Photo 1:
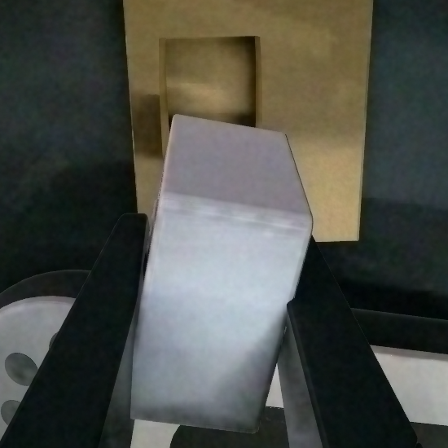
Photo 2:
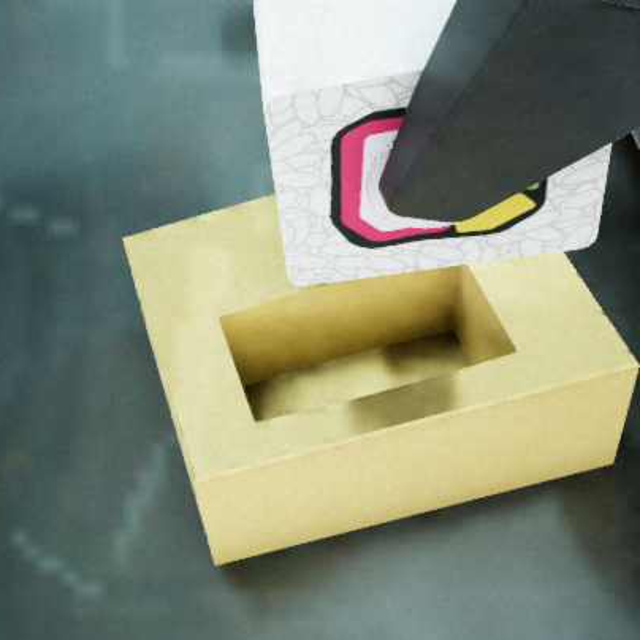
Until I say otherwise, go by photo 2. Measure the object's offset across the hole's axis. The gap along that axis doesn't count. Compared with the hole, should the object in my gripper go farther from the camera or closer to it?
It should go closer to the camera.
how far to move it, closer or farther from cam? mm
closer, 2.6 mm
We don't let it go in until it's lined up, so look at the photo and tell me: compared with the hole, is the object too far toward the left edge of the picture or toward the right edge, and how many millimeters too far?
Toward the right edge, 8.7 mm
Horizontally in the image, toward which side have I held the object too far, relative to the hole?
The right.
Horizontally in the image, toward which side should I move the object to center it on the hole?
The left.
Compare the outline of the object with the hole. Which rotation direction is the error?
Clockwise
